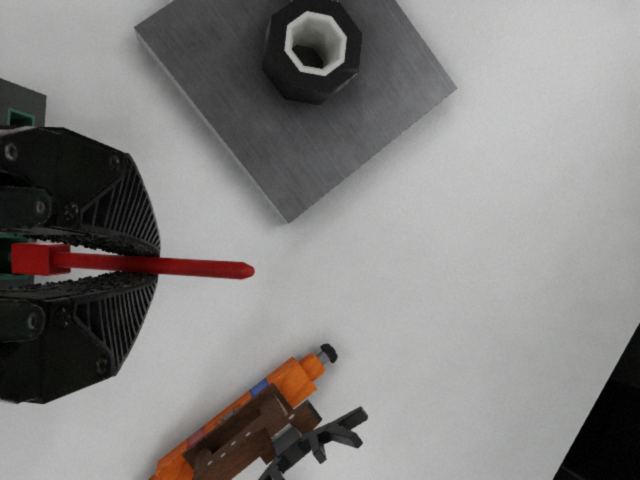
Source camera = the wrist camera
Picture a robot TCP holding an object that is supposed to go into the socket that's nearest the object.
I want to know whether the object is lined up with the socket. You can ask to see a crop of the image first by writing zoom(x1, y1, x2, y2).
zoom(0, 180, 130, 310)
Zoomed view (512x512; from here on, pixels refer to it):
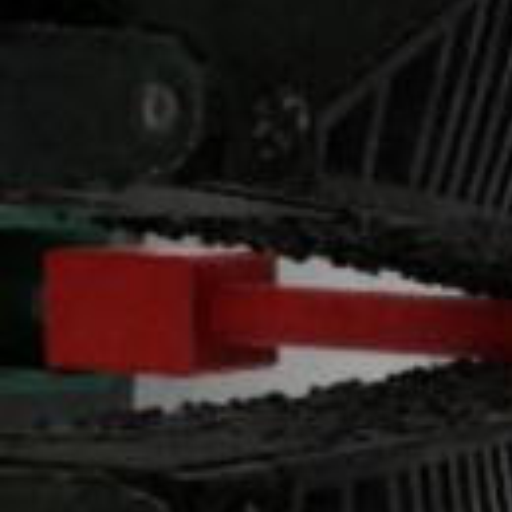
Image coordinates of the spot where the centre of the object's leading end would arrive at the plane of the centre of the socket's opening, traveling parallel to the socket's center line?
(10, 299)
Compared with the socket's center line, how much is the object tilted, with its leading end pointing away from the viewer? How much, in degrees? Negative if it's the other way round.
+4
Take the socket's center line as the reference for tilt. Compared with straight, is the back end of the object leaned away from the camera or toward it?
Toward the camera
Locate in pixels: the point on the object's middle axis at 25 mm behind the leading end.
(221, 312)
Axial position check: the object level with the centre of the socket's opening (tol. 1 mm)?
no
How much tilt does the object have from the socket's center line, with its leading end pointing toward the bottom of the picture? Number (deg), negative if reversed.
0
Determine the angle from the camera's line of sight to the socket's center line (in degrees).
43°
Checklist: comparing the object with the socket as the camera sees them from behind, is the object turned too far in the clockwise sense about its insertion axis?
No
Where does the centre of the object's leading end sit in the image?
(44, 301)
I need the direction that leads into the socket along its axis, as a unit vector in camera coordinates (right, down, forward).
[-0.95, -0.04, 0.31]
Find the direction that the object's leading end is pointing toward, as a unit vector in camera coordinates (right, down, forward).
[-0.93, -0.03, 0.38]
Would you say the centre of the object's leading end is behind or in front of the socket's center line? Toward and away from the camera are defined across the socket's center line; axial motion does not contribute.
in front
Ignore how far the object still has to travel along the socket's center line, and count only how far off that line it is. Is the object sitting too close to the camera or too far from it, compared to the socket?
Too close
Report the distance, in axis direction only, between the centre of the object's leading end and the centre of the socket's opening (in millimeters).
5 mm
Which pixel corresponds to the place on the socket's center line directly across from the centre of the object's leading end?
(81, 305)
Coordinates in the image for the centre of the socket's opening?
(47, 302)
